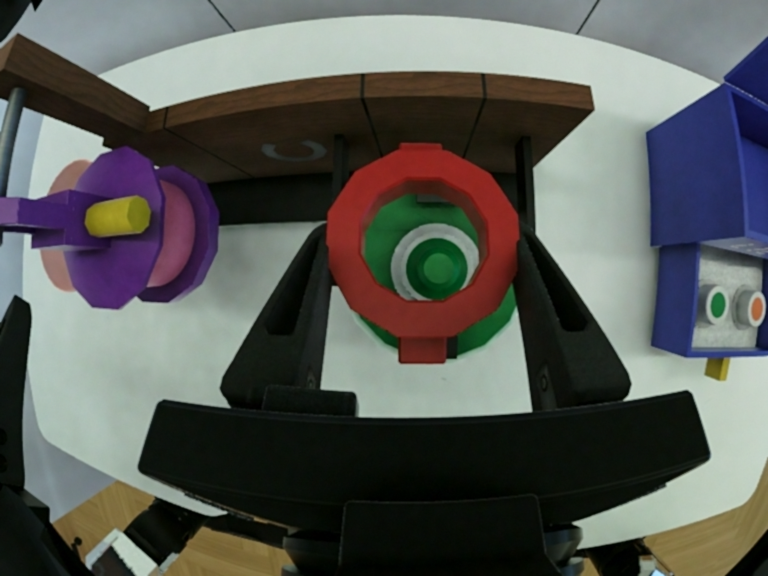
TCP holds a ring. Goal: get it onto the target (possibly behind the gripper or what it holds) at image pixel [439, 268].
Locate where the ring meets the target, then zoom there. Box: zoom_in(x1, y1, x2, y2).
zoom_in(280, 70, 630, 420)
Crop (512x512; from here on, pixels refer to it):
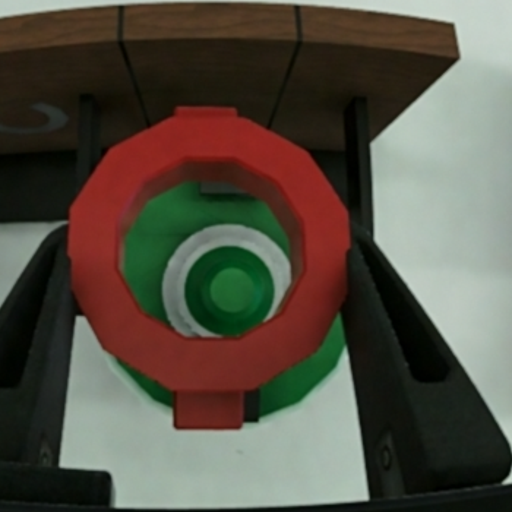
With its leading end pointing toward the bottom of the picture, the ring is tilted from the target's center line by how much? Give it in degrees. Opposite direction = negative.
10.0
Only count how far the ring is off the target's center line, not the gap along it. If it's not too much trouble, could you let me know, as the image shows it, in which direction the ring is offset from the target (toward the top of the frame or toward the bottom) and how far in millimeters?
Toward the top of the frame, 6.6 mm
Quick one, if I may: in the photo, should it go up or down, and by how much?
Down, 6.6 mm
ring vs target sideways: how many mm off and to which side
8.2 mm, left
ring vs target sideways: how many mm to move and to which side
8.2 mm, right
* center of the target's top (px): (232, 290)
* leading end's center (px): (207, 259)
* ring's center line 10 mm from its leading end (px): (210, 248)
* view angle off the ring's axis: 14.6°
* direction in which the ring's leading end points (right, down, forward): [0.04, 0.13, 0.99]
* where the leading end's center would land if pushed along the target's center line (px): (206, 269)
